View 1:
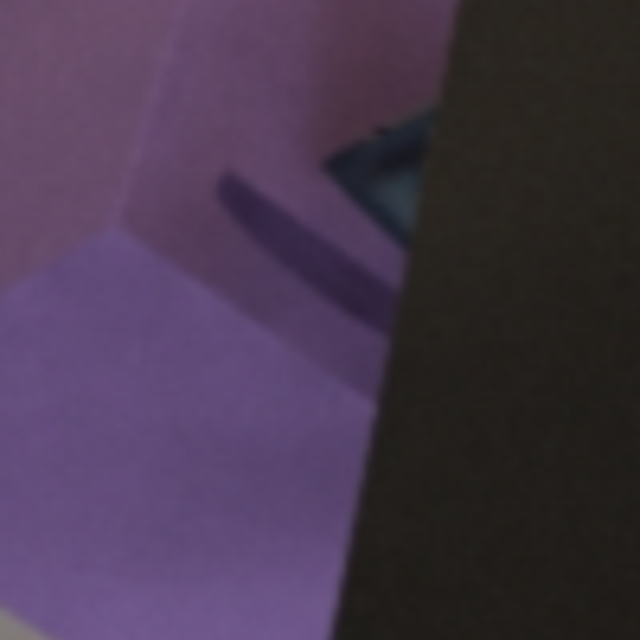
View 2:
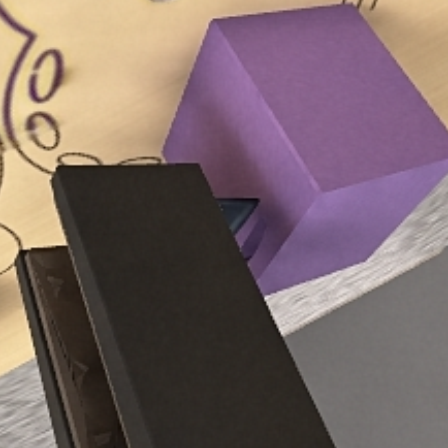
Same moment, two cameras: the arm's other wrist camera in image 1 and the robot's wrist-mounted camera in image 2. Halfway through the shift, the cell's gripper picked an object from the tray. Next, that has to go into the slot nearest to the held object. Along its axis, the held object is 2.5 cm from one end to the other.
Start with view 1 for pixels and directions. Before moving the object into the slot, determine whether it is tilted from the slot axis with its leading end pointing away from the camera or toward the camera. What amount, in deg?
Toward, 13 deg
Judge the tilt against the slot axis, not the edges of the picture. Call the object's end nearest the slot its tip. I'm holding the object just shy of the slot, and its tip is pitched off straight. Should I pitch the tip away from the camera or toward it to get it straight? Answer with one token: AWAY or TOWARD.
AWAY
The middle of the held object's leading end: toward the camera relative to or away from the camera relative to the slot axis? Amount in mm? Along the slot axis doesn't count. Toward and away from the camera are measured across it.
Away, 5.2 mm
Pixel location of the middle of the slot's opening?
x=336, y=277
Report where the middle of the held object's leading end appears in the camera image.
x=409, y=247
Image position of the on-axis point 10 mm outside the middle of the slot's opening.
x=458, y=210
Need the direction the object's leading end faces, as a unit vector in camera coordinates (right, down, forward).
[-0.80, 0.48, 0.35]
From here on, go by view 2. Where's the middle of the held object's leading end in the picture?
x=241, y=223
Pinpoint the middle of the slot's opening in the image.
x=249, y=247
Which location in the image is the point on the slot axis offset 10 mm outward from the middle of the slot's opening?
x=206, y=260
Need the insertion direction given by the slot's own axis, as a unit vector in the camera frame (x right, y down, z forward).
[0.86, -0.23, 0.47]
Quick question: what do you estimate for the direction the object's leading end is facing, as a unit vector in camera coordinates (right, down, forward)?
[0.87, 0.00, 0.49]
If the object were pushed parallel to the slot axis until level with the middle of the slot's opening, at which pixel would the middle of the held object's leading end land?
x=246, y=222
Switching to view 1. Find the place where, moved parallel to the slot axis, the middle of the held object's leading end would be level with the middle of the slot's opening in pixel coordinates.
x=395, y=255
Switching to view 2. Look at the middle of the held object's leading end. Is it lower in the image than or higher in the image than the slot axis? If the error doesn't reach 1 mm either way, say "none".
Higher
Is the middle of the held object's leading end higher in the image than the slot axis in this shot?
Yes
